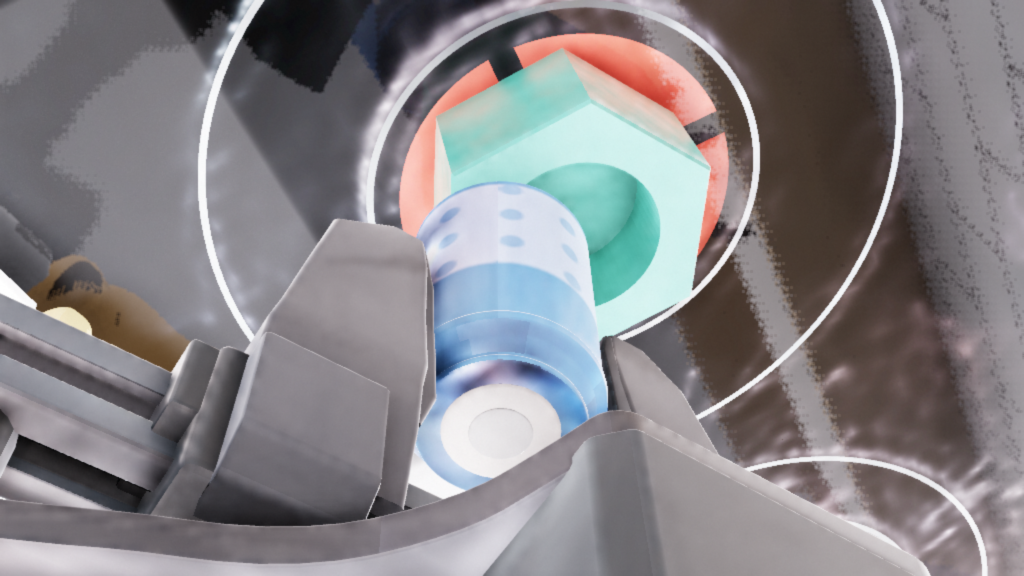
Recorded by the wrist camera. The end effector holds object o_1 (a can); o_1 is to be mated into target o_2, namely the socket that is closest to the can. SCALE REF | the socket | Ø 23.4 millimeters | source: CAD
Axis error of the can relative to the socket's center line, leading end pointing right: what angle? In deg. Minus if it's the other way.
9
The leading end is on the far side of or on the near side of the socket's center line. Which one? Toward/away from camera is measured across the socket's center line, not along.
Near side
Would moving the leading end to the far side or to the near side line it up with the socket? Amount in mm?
Far side, 10.5 mm
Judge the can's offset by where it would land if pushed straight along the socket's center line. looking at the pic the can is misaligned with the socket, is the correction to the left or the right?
to the right
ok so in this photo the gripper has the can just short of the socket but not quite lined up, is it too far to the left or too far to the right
too far to the left
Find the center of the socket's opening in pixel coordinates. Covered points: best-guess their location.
[578, 239]
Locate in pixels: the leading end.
[500, 255]
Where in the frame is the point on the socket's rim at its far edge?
[600, 304]
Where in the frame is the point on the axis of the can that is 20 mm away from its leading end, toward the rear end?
[500, 348]
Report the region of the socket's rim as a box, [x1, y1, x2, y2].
[494, 162, 660, 310]
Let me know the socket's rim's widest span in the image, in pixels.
170 px
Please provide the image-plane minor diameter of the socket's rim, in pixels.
143 px
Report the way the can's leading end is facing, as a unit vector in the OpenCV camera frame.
[-0.01, -0.54, 0.84]
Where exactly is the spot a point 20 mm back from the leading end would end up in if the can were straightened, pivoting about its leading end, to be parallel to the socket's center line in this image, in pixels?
[529, 345]
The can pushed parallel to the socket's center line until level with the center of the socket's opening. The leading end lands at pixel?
[484, 202]
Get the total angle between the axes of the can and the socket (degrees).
9 degrees
